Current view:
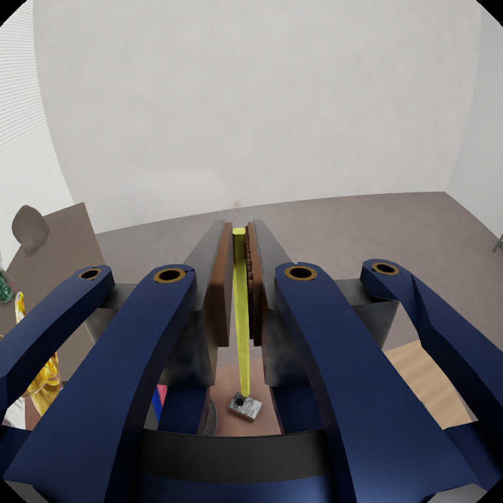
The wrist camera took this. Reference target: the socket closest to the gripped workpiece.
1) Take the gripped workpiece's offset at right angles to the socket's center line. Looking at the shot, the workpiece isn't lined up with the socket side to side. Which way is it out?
Right
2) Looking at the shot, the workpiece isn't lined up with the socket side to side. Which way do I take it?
Left
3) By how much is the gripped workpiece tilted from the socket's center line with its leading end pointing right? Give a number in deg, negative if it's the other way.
0
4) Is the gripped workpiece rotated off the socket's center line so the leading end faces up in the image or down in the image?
Down
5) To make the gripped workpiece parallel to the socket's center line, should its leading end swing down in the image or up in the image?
Up
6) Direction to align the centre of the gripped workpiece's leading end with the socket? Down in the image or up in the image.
Down
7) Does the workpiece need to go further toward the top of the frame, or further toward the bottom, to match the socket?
Further toward the bottom
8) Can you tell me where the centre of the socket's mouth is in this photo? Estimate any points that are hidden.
(239, 402)
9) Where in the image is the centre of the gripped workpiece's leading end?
(245, 398)
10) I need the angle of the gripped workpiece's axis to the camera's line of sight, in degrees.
23
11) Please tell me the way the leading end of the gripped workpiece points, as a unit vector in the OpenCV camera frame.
[0.00, 0.86, 0.51]
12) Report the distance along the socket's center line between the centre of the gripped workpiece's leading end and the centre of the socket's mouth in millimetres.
Hard to tell when looking along the axis: roughly 0 to 15 mm. A side view would help.
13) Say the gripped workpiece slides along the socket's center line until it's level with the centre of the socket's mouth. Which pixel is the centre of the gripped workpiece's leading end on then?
(245, 399)
